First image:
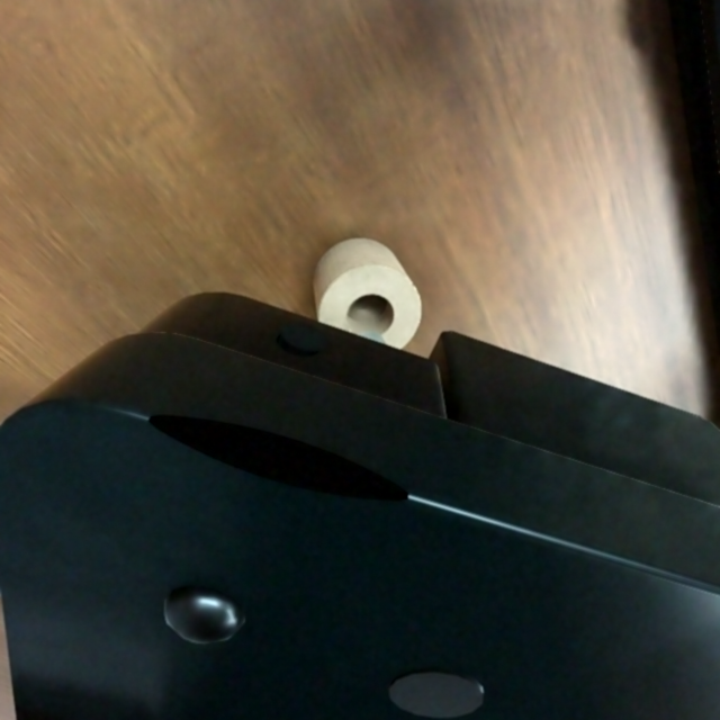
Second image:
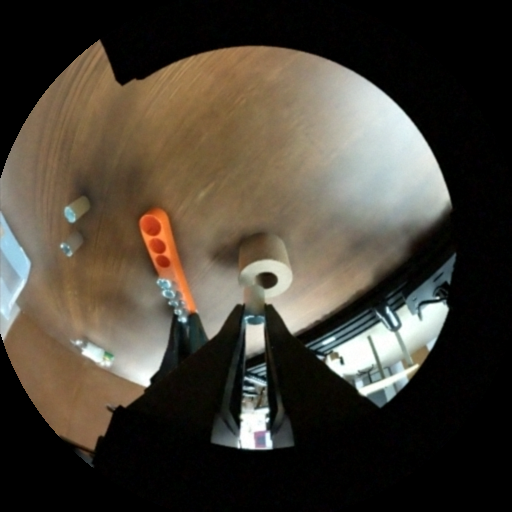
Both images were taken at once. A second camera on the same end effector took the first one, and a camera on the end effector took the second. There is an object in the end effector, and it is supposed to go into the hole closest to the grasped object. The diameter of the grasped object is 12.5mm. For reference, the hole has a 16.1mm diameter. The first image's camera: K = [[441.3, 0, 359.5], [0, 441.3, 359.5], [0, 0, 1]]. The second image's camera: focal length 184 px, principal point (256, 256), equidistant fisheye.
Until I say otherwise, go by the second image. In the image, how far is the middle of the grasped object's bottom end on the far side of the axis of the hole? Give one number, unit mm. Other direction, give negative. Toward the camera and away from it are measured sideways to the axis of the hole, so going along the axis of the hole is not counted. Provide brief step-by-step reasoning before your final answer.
The second image: leading end at (253, 290), hole at (265, 281)
The first image: leading end at (366, 347), hole at (370, 316)
Let g be the gap along the axis, d the offset away from the second image's camera, and s the offset to the right in the second image
s ≈ -7.6 mm
In the second image it looks 4.9 mm out along the axis: 0.72 g + 0.7 d + 0.03 s = 4.9
In the first image it looks -4.7 mm across the axis (right is positive): 0.83 d + 0.56 s = -4.7
Solving: g = 7.6 mm, d = -0.5 mm
Answer: -0.5
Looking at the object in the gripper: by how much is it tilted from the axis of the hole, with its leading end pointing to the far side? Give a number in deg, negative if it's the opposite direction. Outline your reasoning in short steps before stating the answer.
If it were straight, the object would be seen about 48° from end-on
It's seen about 55° from end-on
Its back end leans 55 - 48 = 7° to the far side, so its leading end points to the near side
Answer: -7
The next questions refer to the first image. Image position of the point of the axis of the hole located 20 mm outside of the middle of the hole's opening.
(381, 345)
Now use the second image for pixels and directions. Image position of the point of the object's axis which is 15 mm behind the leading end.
(254, 312)
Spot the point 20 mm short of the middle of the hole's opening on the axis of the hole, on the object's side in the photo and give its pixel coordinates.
(268, 306)
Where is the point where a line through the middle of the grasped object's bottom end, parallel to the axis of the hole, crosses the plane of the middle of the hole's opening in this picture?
(253, 281)
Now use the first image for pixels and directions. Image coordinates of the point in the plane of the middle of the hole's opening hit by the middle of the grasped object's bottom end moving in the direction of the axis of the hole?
(363, 336)
